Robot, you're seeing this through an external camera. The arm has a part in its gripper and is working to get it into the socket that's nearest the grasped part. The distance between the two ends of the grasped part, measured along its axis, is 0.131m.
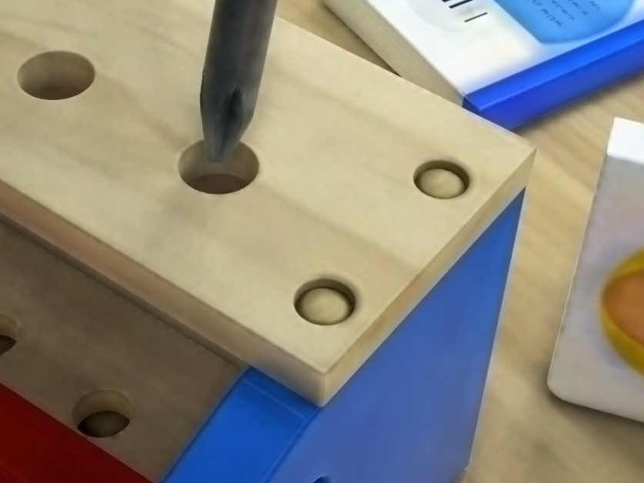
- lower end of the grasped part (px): [216, 157]
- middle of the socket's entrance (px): [218, 164]
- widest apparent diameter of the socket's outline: 80 px
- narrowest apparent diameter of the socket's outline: 55 px
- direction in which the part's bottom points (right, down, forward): [-0.22, 0.78, 0.59]
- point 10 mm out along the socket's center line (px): [218, 124]
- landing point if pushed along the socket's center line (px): [216, 167]
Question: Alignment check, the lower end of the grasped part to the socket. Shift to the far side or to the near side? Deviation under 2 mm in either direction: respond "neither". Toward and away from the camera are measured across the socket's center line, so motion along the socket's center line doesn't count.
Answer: neither
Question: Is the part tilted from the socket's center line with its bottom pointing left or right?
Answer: left
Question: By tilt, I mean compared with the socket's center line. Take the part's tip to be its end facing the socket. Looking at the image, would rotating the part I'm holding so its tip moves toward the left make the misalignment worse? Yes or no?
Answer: Yes
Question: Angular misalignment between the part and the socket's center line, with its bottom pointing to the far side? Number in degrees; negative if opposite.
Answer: -4.7
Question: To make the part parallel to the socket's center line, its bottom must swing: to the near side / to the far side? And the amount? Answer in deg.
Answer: far side, 4.7°
